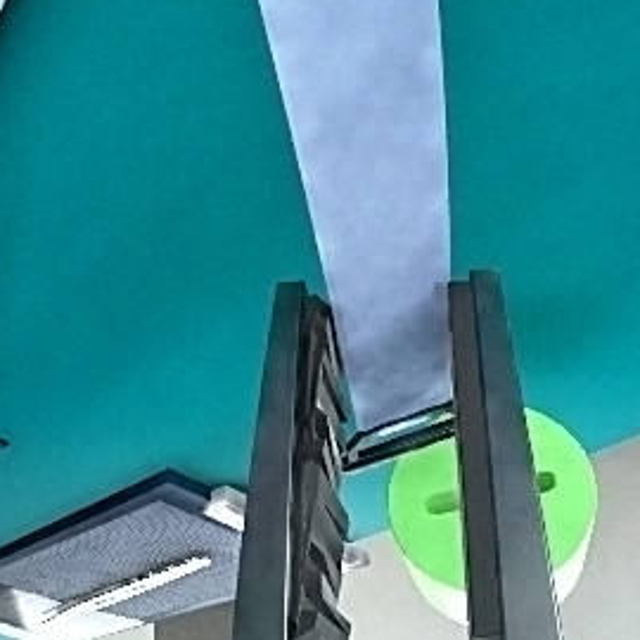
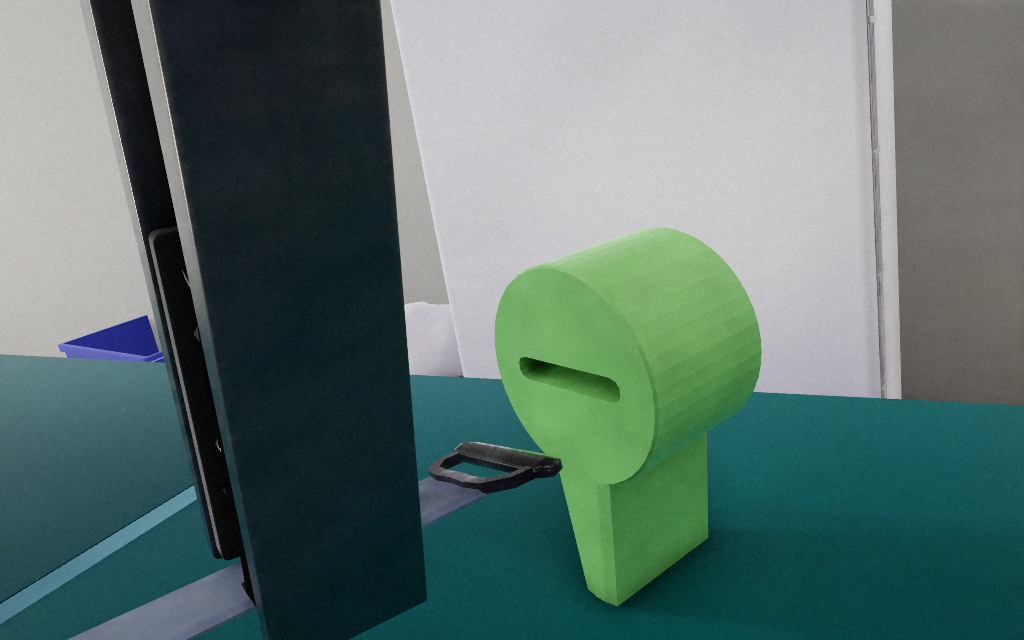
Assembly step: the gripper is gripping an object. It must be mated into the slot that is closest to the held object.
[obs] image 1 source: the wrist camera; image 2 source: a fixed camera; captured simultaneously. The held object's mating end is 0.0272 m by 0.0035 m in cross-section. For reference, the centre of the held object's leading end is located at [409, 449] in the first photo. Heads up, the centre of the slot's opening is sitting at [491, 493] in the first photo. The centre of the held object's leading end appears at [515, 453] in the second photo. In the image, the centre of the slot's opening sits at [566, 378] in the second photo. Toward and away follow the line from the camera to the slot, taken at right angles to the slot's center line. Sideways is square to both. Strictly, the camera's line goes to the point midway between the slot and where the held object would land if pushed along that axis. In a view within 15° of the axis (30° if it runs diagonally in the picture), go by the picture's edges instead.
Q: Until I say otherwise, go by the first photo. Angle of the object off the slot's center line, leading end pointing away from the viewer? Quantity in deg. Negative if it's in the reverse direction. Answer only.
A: 1
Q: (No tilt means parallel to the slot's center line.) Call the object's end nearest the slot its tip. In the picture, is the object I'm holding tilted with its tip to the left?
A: Yes
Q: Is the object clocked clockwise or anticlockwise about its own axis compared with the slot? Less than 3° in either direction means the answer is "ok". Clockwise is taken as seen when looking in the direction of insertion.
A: Anticlockwise
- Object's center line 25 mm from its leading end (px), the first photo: [393, 377]
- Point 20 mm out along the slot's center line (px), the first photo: [486, 451]
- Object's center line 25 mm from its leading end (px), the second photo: [378, 519]
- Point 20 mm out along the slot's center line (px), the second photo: [485, 416]
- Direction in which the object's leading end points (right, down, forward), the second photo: [0.79, -0.28, 0.55]
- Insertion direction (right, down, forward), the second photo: [0.76, -0.30, 0.57]
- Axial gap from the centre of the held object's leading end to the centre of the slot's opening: 24.7 mm
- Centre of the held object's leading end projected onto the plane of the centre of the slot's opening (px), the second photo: [619, 397]
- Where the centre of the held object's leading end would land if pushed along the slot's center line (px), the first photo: [425, 501]
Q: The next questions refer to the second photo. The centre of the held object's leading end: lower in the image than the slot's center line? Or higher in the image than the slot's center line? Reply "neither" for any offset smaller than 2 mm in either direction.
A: Lower
